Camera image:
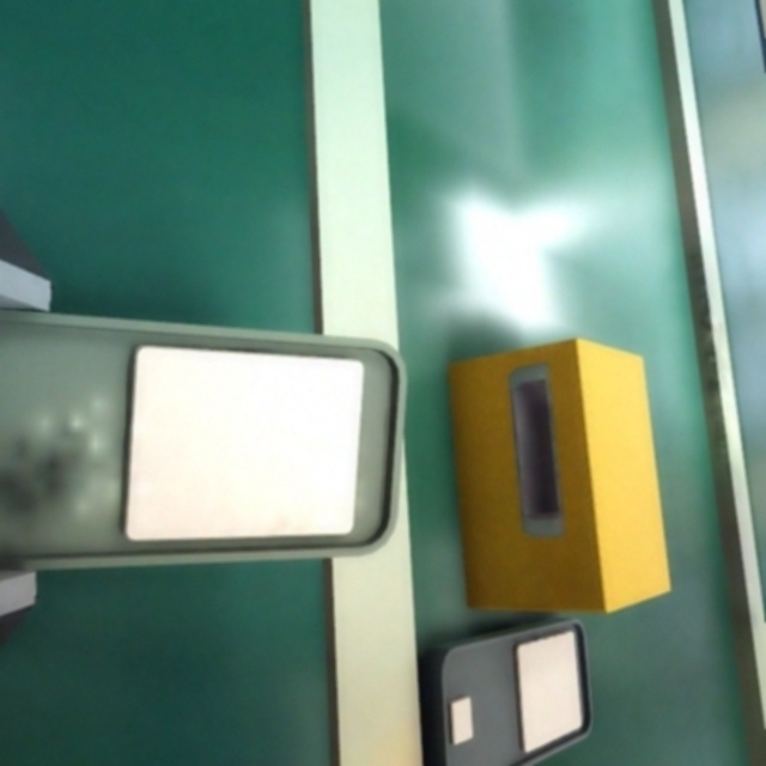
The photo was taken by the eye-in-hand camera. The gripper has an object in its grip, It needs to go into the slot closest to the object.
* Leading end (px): [392, 445]
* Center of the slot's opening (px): [535, 449]
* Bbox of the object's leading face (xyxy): [377, 359, 408, 536]
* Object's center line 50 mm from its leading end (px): [180, 441]
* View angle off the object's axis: 65 degrees
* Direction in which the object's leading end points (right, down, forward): [0.91, 0.05, 0.41]
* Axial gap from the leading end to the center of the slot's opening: 118.0 mm
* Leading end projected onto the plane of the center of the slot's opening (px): [597, 452]
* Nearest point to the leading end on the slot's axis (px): [318, 442]
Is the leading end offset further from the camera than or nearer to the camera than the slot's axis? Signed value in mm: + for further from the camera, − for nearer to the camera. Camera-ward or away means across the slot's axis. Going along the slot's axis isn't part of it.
-24.5
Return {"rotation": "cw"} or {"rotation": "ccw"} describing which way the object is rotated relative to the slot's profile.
{"rotation": "cw"}
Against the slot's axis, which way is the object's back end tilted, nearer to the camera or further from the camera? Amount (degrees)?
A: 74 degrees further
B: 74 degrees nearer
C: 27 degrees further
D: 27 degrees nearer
C
